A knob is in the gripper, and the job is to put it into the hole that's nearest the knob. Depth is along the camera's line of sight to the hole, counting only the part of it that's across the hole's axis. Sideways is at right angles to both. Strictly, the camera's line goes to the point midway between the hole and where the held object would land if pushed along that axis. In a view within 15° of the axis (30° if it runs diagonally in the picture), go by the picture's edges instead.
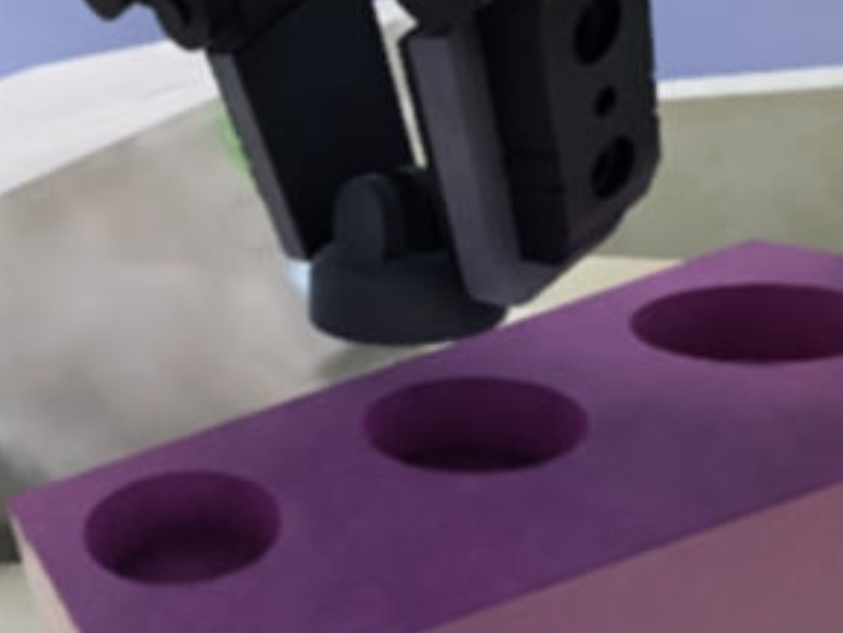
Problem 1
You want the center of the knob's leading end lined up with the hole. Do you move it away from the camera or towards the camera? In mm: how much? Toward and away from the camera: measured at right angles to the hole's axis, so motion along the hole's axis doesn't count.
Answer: Towards, 10.9 mm

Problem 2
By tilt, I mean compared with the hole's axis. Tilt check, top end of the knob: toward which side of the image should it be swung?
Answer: Left

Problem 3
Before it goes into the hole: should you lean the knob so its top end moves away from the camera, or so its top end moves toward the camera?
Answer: toward

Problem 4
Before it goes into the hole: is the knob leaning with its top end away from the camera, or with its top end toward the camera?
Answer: away

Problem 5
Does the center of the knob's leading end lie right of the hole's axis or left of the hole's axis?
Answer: Left

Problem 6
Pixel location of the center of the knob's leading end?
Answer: (403, 315)

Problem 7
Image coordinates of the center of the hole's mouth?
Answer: (467, 420)

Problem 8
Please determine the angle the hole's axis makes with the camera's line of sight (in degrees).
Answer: 62.0°

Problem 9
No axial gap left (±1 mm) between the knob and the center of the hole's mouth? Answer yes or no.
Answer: No

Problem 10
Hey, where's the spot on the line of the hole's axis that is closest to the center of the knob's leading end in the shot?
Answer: (469, 338)

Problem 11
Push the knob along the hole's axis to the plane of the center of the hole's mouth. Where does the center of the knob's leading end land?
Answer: (404, 391)

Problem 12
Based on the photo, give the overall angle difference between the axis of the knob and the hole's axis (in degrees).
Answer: 5.0°
